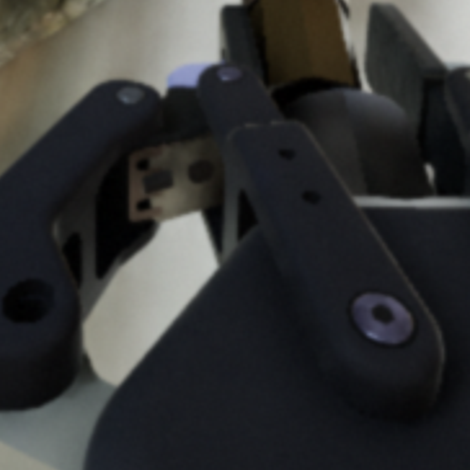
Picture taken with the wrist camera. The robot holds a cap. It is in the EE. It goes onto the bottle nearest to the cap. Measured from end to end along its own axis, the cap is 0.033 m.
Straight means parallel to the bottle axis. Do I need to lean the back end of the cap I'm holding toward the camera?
No.

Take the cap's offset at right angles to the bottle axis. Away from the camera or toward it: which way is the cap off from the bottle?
toward

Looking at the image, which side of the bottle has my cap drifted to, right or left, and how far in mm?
Right, 4.8 mm
